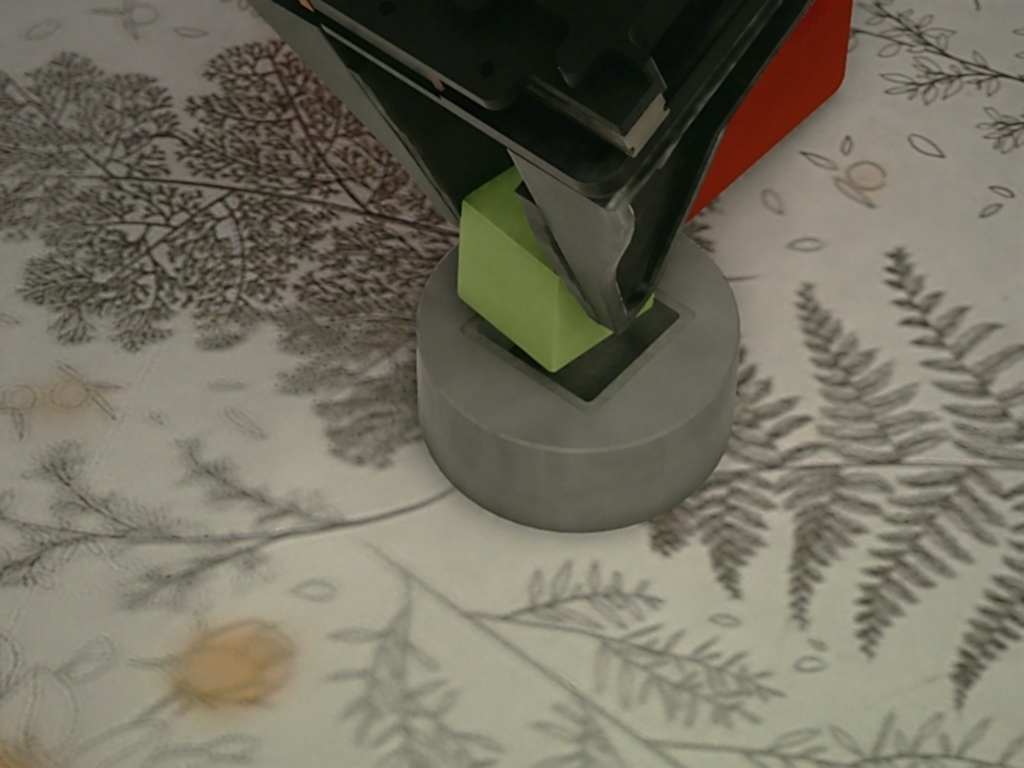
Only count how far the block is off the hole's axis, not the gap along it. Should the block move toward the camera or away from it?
toward
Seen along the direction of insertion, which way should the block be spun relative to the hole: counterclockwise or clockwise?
It should be spun counterclockwise.
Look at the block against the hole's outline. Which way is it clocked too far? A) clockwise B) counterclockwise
A
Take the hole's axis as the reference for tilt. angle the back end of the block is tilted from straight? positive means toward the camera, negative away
-3°
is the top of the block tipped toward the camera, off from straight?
no
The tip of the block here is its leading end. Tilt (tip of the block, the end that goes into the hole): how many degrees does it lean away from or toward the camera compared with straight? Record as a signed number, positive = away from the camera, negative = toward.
-3°
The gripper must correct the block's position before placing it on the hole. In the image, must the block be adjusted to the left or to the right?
To the right
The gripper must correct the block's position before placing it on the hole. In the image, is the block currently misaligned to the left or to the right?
To the left
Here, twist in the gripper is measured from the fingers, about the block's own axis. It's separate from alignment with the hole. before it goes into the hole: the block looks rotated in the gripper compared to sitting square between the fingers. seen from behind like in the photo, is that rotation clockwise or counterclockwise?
clockwise
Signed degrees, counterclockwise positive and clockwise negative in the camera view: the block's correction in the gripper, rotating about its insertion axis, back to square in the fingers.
6°
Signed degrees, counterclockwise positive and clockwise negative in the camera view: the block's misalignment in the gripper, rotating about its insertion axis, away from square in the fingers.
-6°
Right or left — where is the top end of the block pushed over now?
It is pushed over to the right.
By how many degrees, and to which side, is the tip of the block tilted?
2° to the left
